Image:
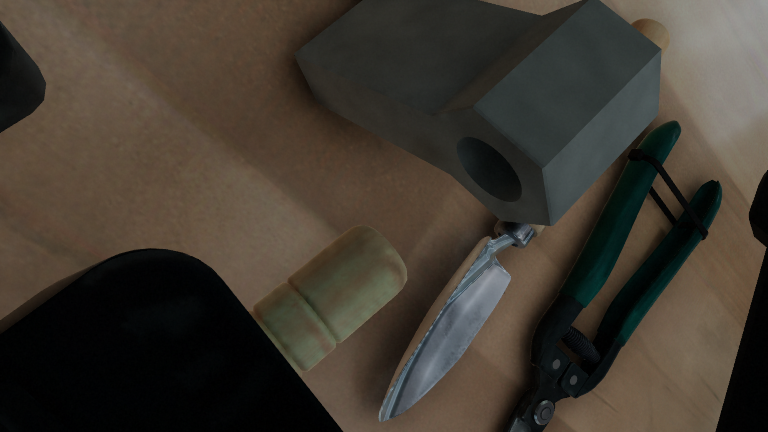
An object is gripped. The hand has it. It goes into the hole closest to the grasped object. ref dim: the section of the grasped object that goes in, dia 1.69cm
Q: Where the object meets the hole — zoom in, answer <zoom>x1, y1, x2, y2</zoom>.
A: <zoom>290, 62, 660, 432</zoom>
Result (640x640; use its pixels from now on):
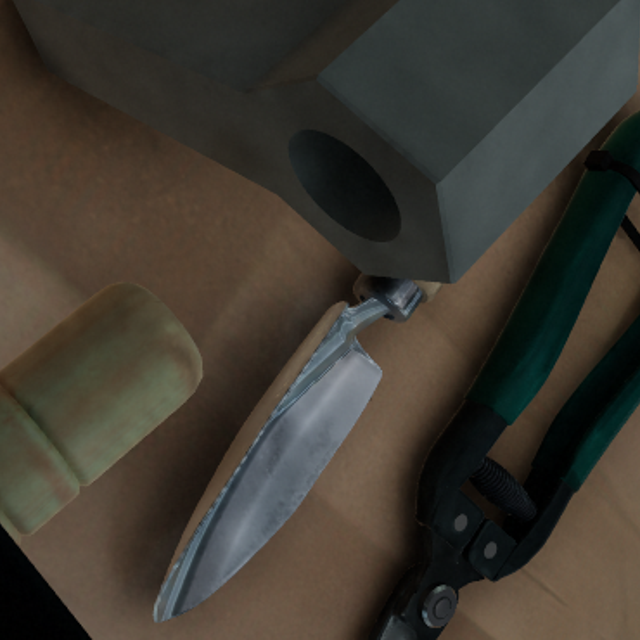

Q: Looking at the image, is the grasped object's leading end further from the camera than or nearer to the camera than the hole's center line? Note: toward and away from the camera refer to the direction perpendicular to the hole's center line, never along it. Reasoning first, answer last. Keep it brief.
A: Leading end at (169, 323), hole at (342, 187)
Gap along the axis ≈ 27.8 mm
Pushed straight in, it lands at (319, 179)
Its miss has a component of 11.0 px further from the camera
Scale that way ≈ 3.48 px/mm
Offset = 11.0 / 3.48 = 3.2 mm
Answer: Further

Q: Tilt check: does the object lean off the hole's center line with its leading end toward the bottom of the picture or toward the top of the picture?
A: Down

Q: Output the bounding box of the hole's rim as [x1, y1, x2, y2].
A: [288, 129, 400, 241]

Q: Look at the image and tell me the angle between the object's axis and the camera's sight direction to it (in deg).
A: 76

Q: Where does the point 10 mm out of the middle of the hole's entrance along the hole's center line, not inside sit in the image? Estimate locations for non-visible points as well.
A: (290, 238)

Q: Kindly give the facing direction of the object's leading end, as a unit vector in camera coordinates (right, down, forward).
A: [0.75, -0.61, 0.27]

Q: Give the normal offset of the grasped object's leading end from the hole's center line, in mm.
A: 4.2

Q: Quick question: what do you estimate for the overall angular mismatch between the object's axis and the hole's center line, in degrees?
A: 4
